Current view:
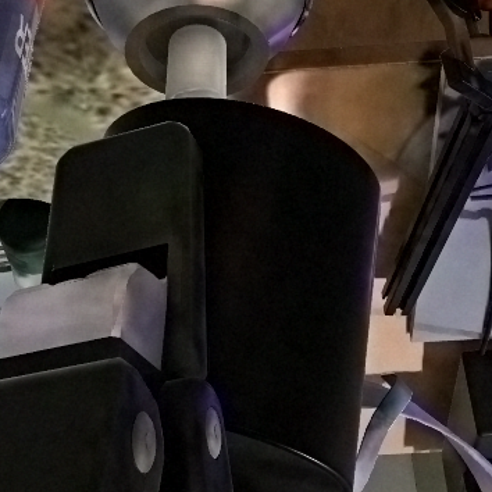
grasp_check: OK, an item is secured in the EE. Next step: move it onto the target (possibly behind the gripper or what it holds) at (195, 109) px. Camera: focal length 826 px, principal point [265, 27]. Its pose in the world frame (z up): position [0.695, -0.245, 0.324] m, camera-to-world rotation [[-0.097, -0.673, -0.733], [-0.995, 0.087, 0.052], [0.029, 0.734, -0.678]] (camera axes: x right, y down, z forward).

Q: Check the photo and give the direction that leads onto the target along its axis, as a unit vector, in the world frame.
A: [0.00, 0.00, -1.00]
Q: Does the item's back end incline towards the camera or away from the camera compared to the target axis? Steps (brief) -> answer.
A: If it were straight, the item would be seen about 58° from end-on
It's seen about 61° from end-on
Its back end leans 61 - 58 = 3° away from the camera, so its leading end points towards the camera
=> Away
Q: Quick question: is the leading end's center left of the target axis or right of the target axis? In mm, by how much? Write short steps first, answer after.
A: Leading end at [239, 181], target at [195, 109]
Gap along the axis ≈ 17.5 mm
Pushed straight on, it lands at [238, 104]
Its miss has a component of 43.2 px right
Scale that way ≈ 5.12 px/mm
Offset = 43.2 / 5.12 = 8.4 mm
=> 8.4 mm right
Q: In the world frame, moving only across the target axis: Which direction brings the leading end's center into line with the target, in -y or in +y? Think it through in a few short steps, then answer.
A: Move right ≈ -8.4 mm, along [-0.15, -0.99, 0.00]
Move away from the camera ≈ 1.8 mm, along [-0.99, 0.15, 0.00]
y: -8.4 × -0.99 + 1.8 × 0.15 = 8.6 mm
=> +y
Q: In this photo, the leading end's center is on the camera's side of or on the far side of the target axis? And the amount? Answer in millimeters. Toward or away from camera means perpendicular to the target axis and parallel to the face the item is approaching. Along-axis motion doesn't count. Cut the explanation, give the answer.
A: 1.8 mm to the camera's side
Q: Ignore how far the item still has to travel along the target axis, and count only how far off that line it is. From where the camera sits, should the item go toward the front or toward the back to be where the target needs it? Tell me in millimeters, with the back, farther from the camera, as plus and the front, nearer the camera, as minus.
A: +1.8 mm
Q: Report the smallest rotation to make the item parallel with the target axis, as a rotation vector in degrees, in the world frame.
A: [12, 1, 0]
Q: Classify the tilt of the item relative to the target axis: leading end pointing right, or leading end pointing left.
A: Right
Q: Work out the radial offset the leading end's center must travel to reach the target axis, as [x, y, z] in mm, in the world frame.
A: [-0.5, 8.6, 0.0]
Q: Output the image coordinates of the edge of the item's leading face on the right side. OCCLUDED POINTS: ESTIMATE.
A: [380, 207]
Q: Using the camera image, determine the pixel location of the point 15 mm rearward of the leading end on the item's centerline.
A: [221, 258]
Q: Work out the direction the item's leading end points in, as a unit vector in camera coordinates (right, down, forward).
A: [0.18, -0.75, 0.64]
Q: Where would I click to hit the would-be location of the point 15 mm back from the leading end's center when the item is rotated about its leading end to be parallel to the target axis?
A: [239, 257]
